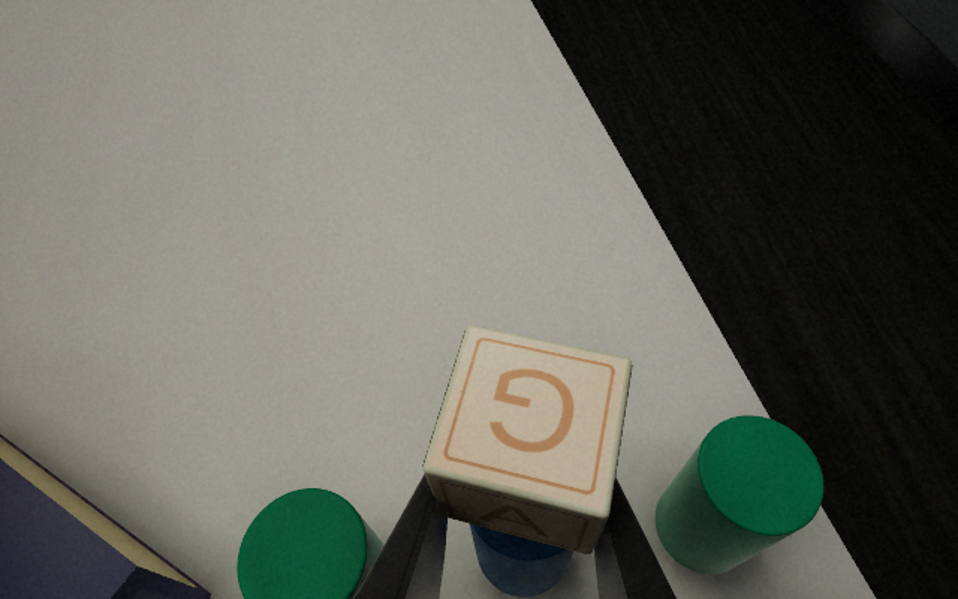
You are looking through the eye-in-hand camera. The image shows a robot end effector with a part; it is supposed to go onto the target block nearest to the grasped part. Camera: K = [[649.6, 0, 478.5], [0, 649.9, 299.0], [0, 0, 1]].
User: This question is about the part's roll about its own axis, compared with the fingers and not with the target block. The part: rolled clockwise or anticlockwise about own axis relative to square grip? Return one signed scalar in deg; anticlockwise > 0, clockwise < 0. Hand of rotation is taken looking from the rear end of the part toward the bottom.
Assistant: -12

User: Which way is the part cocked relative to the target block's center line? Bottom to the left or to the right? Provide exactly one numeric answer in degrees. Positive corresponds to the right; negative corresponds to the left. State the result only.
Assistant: -1

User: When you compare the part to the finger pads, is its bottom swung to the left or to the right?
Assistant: Left

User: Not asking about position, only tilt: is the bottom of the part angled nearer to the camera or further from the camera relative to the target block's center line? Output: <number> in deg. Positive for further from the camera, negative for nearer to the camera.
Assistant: 0

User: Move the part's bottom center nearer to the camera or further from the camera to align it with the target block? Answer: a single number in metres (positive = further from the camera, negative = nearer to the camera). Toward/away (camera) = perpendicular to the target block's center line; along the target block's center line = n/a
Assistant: -0.0003

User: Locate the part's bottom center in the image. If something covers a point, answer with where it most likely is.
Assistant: (529, 466)

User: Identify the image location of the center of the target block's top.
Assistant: (527, 492)

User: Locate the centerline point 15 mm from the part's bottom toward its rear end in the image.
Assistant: (532, 441)

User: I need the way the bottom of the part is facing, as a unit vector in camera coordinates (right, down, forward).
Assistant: [0.03, 0.53, 0.85]

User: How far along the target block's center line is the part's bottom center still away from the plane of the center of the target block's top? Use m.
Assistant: Can't tell exactly from nearly end-on: roughly 0.0070 to 0.0230 m. A side view would help.

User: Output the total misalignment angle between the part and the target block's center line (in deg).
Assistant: 1
